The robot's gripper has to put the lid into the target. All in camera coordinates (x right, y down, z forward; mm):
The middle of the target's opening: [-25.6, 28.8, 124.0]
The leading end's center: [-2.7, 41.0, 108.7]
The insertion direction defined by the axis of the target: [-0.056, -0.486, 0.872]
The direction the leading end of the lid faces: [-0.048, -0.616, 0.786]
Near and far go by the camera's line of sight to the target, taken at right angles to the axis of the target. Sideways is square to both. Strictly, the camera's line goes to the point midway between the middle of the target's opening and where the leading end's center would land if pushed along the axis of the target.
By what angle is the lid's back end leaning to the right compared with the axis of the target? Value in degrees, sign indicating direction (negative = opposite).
1

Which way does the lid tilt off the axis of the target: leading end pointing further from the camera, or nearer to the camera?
Nearer

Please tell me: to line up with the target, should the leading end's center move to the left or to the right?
Left

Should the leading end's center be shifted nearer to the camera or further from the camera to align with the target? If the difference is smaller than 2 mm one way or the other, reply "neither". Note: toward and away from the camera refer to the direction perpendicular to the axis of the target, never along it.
neither
